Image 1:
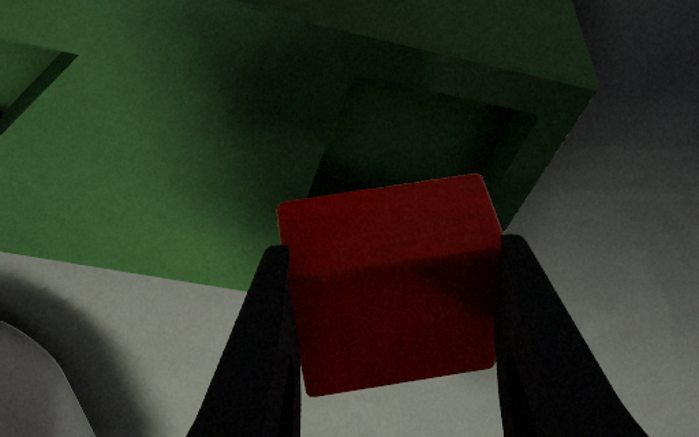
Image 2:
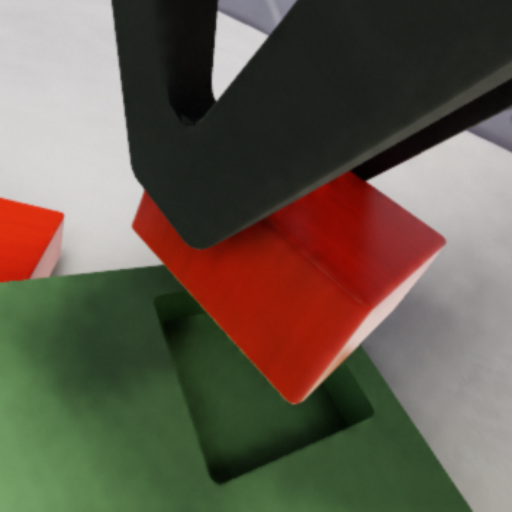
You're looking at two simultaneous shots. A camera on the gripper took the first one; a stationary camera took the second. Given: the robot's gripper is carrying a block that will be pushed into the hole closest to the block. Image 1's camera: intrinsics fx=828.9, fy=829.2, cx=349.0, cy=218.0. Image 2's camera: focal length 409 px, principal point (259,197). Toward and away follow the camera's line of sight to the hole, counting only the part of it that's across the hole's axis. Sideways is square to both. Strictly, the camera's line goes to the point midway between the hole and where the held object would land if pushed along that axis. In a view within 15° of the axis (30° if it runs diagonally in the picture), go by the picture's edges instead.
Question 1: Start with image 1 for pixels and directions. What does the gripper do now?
Swing the block's rear end 8° to the left, pivoting on its leading end. Twist it 20° clockwise, as seen from its rear end. Move the block 6.6 mm to the right and 3.5 mm away from the viewer. Then guide it straight in.

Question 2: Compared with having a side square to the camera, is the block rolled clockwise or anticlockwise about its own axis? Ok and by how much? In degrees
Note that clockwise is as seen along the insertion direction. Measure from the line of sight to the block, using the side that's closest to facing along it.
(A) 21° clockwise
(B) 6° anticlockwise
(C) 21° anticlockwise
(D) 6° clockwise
D

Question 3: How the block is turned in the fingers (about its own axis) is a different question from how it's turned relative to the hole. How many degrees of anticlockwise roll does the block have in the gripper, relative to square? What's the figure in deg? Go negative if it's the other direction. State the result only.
1
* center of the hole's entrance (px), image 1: (415,163)
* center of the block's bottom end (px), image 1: (382,253)
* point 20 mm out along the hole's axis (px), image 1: (422,246)
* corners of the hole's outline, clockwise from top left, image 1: (352,72), (540,115), (466,237), (303,206)
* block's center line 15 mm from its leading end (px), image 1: (399,327)
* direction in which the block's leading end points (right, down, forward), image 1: [-0.15, -0.72, 0.68]
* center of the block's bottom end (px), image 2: (272,272)
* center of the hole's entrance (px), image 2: (262,354)
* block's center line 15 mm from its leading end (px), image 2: (319,191)
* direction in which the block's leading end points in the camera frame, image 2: [-0.41, 0.80, 0.43]
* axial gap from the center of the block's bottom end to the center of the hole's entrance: 23.7 mm
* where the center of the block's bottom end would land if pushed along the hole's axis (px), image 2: (226,359)
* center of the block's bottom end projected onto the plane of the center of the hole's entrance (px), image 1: (378,152)

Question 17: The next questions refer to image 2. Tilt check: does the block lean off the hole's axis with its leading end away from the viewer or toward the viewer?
toward

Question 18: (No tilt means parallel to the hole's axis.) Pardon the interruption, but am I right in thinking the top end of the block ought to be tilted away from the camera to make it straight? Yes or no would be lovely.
No
